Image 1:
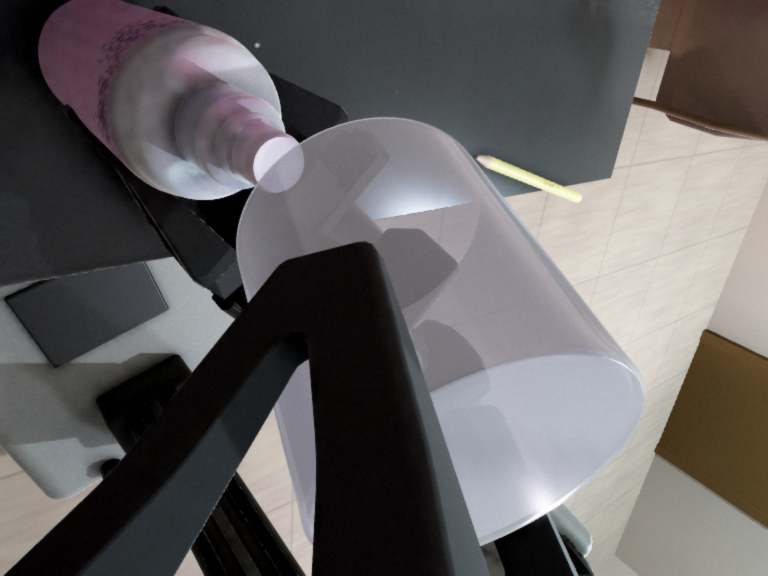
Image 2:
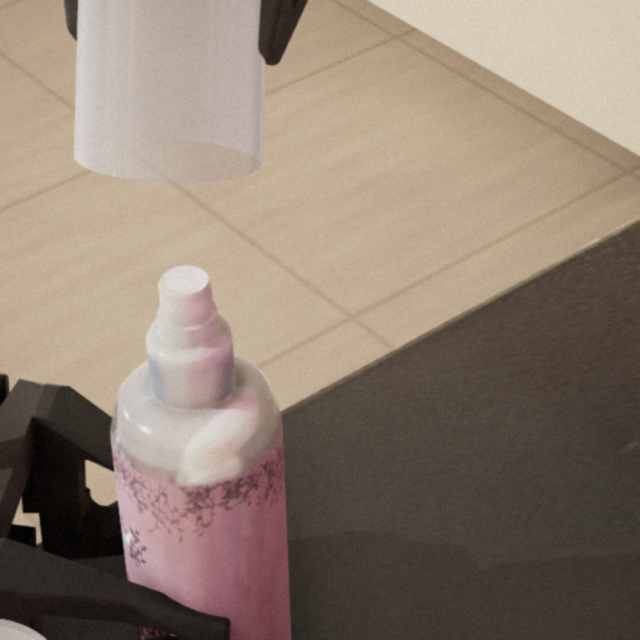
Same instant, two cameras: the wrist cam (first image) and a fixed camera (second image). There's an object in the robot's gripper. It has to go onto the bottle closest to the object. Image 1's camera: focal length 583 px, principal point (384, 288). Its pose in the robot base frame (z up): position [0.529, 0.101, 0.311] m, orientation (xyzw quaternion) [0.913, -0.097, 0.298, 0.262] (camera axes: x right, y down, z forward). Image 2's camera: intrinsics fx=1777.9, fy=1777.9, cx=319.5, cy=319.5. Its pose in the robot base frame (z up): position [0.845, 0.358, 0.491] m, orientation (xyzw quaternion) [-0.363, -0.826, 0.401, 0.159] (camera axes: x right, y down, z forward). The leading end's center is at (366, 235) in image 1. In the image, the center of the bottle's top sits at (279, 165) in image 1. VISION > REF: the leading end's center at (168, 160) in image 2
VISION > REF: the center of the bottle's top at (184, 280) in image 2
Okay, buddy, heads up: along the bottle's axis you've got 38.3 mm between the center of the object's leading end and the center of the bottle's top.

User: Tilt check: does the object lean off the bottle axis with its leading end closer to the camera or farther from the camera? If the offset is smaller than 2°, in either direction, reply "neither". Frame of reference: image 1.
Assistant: farther
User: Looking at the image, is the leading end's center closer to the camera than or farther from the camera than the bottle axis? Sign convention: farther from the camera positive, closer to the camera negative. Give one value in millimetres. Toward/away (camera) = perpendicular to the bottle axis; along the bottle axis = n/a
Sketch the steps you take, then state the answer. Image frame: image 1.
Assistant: Image 1: leading end at (366, 235), bottle at (279, 165)
Image 2: leading end at (168, 160), bottle at (184, 280)
Let g be the gap along the axis, d the offset away from image 1's camera, and s the offset downward in image 1
s ≈ 3.4 mm
In image 1 it looks 21.2 mm out along the axis: 0.53 g + 0.85 d - 0.02 s = 21.2
In image 2 it looks 32.6 mm out along the axis: 0.8 g + 0.02 d + 0.61 s = 32.6
Solving: g = 38.1 mm, d = 1.2 mm
So: 1.2
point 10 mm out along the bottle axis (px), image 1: (299, 177)
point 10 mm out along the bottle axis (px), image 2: (181, 251)
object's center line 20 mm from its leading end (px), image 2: (170, 87)
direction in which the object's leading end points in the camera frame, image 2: [-0.05, 0.95, 0.31]
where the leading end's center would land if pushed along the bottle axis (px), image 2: (179, 273)
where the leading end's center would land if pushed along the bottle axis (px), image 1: (276, 179)
